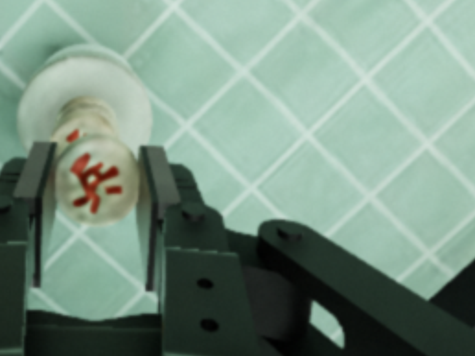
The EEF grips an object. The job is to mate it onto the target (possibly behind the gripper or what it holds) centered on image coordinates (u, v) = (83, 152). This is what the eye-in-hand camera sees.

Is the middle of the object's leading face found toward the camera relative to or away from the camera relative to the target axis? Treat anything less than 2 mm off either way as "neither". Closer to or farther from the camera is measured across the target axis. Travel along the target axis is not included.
Toward
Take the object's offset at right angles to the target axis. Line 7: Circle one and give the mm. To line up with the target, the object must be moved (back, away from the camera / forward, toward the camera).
Back, away from the camera, 5.0 mm
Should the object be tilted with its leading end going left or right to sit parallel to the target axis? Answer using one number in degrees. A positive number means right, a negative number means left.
0
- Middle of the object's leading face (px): (97, 174)
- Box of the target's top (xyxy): [48, 118, 118, 185]
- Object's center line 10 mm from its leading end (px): (97, 184)
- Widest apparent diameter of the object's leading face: 85 px
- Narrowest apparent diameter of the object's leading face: 83 px
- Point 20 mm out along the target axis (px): (82, 176)
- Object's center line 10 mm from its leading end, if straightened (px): (97, 189)
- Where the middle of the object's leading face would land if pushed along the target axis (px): (97, 139)
